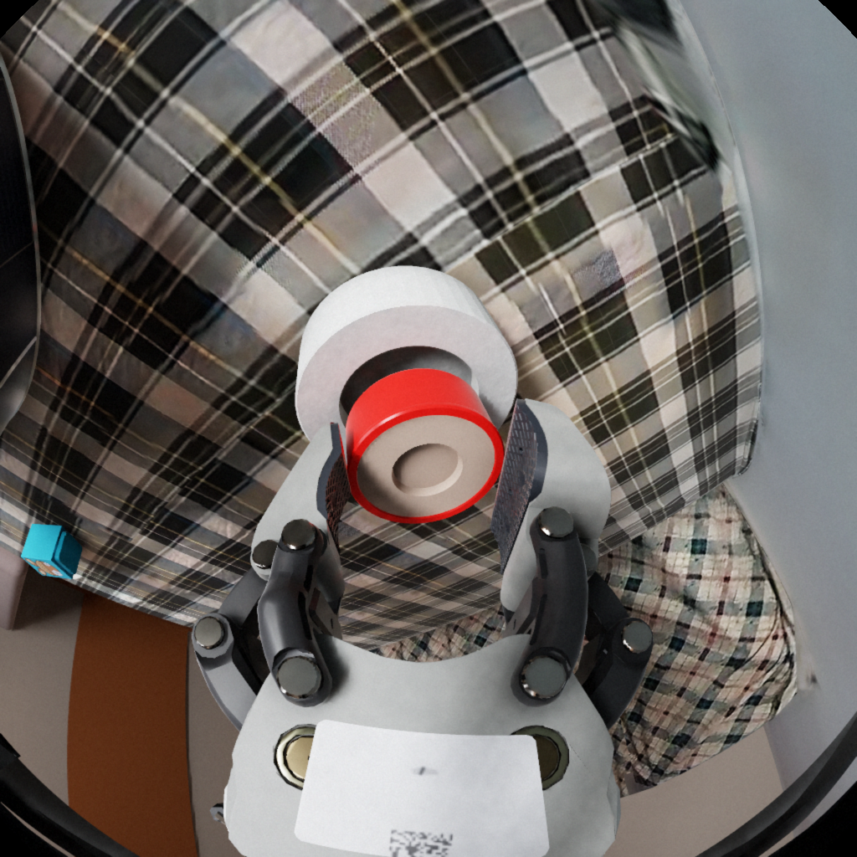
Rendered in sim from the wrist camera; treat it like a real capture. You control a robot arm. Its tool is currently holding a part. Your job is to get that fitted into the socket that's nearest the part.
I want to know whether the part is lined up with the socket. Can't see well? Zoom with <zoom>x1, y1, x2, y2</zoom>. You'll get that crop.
<zoom>270, 250, 550, 530</zoom>
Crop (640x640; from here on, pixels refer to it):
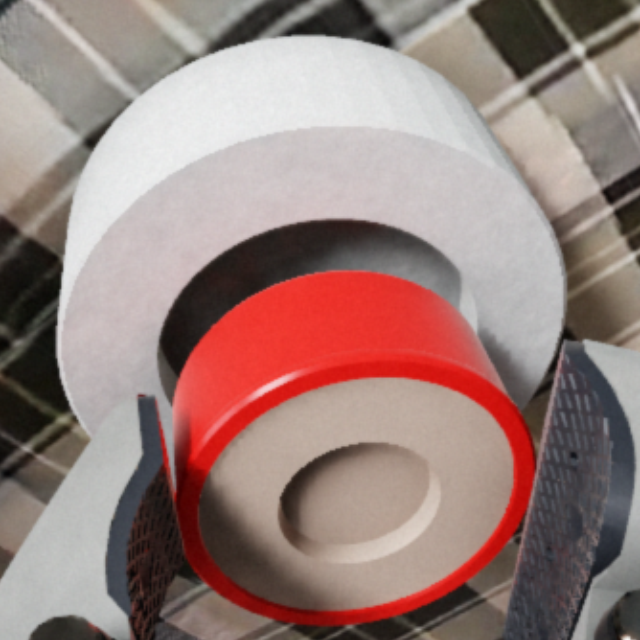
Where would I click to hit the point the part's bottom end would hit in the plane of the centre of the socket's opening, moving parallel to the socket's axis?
(326, 380)
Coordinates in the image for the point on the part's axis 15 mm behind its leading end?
(349, 466)
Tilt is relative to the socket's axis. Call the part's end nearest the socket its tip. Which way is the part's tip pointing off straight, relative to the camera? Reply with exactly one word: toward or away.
away
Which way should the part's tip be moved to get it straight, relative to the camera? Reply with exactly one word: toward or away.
toward
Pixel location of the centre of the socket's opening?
(320, 355)
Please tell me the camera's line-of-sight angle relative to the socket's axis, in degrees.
43
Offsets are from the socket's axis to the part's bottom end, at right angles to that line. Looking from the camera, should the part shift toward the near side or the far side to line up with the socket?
Near side
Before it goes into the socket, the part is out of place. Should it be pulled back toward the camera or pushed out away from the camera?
Pulled back
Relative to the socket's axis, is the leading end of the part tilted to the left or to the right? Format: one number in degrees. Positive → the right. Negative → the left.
-1
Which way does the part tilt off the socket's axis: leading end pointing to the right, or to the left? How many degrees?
1° left
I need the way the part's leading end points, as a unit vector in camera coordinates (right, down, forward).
[-0.19, -0.61, 0.77]
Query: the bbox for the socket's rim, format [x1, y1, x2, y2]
[158, 219, 476, 464]
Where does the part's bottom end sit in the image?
(332, 405)
